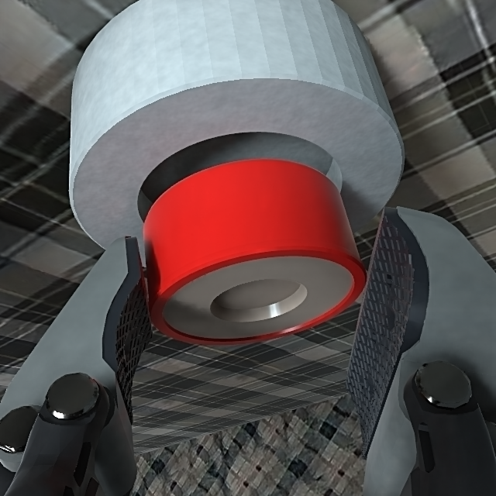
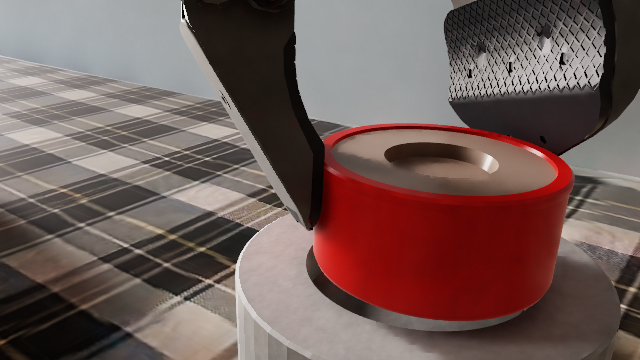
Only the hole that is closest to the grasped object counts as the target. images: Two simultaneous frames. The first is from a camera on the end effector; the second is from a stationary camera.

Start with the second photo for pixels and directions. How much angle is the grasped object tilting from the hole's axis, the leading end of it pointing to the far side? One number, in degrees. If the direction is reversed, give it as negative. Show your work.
If it were straight, the grasped object would be seen about 62° from end-on
It's seen about 63° from end-on
Its rear end leans 63 - 62 = 1° to the far side, so its leading end points to the near side
Answer: -1
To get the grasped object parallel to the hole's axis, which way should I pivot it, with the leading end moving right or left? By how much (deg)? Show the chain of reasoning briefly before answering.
Leading end at x=428, y=259
20 mm back along its center line: x=438, y=175
If it were straight, that would be at x=436, y=175
The difference has a component of 2.3 px right
At about 4.8 px/mm, that's 2.3 / 4.8 = 0.5 mm
Its rear end leans asin(0.5 / 20) = 1° that way, so its leading end points left
Answer: 1° right
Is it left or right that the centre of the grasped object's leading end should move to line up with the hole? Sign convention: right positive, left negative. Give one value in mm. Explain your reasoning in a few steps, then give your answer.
Leading end at x=428, y=259, hole at x=419, y=263
Gap along the axis ≈ 3.2 mm
Pushed straight in, it lands at x=427, y=271
Its miss has a component of 8.4 px right
Scale that way ≈ 4.45 px/mm
Offset = 8.4 / 4.45 = 1.9 mm
Answer: -1.9
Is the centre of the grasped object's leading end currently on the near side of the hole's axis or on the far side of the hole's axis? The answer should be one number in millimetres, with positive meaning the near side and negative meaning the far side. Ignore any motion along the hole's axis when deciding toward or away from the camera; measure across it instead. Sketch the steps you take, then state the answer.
The second photo: leading end at x=428, y=259, hole at x=419, y=263
The first photo: leading end at x=242, y=219, hole at x=241, y=201
Let g be the gap along the axis, d the offset away from the second photo's camera, and s the offset to the right in the second photo
s ≈ 1.9 mm
In the second photo it looks 1.1 mm out along the axis: 0.88 g + 0.48 d = 1.1
In the first photo it looks 4.8 mm out along the axis: 0.83 g - 0.47 d + 0.31 s = 4.8
Solving: g = 3.1 mm, d = -3.4 mm
Answer: +3.4
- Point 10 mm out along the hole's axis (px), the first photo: x=246, y=234
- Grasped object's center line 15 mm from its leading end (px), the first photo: x=252, y=270
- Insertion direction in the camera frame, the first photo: [-0.14, -0.86, 0.49]
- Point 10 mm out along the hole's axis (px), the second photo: x=423, y=224
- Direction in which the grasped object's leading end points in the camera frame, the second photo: [-0.04, 0.94, 0.34]
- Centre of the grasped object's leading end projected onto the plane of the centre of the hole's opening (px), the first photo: x=241, y=209
